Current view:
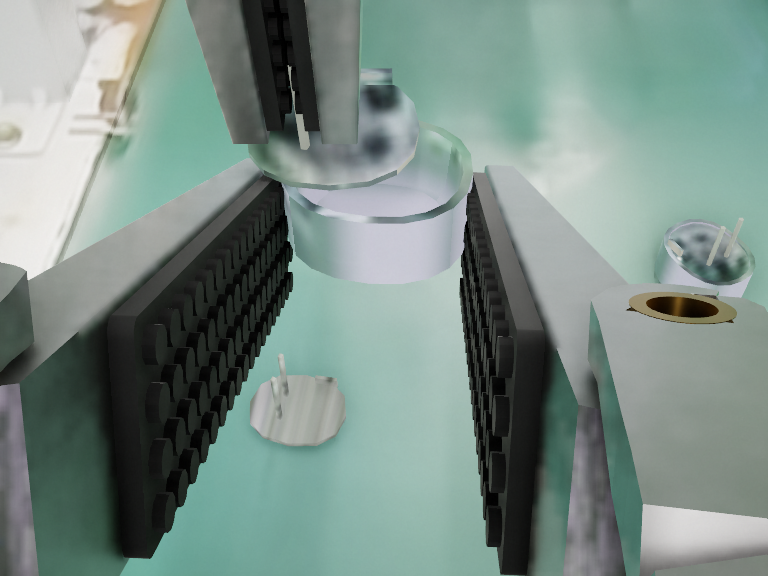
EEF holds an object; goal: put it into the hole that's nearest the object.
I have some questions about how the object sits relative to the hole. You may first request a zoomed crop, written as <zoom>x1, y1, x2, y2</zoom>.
<zoom>140, 0, 610, 470</zoom>
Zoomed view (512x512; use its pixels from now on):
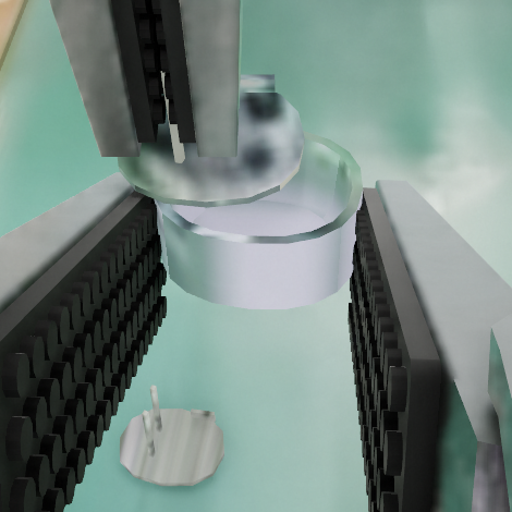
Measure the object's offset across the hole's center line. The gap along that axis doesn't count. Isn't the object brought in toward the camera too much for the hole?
No
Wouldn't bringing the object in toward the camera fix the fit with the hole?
Yes
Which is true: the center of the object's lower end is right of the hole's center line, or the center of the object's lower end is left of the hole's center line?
Left
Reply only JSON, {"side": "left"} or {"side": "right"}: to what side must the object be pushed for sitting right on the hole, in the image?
{"side": "right"}
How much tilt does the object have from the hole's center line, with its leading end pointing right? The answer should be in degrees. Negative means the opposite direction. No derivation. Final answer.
2
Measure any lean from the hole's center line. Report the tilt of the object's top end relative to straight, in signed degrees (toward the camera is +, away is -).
+10°
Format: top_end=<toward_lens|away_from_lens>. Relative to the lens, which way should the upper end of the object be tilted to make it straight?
top_end=away_from_lens
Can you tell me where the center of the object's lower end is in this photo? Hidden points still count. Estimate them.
(210, 144)
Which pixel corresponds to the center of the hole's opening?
(257, 182)
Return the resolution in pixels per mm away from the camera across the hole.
5.1
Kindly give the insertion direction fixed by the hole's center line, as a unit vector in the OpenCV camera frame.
[0.00, 0.66, 0.75]
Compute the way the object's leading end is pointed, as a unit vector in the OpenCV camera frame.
[0.02, 0.51, 0.86]
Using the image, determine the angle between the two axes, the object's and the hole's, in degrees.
11 degrees
